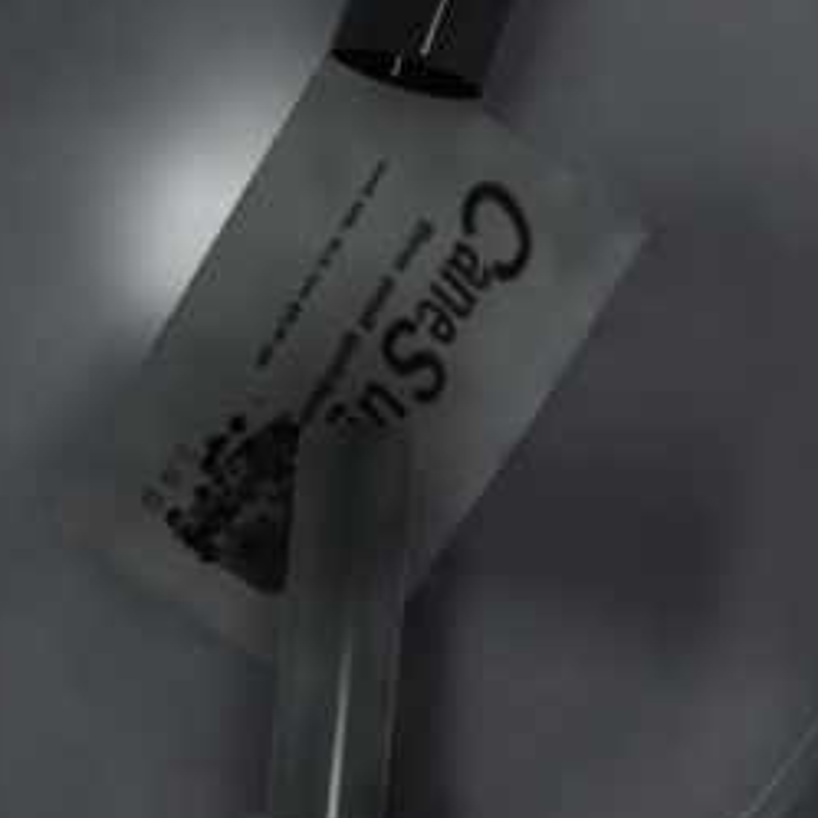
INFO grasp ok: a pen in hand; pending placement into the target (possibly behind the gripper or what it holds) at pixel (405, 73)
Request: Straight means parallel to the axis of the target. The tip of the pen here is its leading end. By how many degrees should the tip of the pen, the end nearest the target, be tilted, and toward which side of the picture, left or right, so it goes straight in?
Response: 15° to the right

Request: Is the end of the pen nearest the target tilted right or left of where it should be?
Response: left

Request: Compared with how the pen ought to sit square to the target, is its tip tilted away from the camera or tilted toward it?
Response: Away from the camera

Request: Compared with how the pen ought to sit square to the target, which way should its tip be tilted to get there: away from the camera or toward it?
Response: Toward it

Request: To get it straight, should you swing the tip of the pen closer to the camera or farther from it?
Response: closer

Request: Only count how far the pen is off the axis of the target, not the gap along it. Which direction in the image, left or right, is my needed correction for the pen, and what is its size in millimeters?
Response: Left, 7.0 mm

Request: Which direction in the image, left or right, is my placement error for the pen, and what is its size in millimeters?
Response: Right, 7.0 mm

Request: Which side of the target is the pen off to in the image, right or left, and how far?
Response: Right, 7.0 mm

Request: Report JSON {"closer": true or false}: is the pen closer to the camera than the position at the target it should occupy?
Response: {"closer": true}
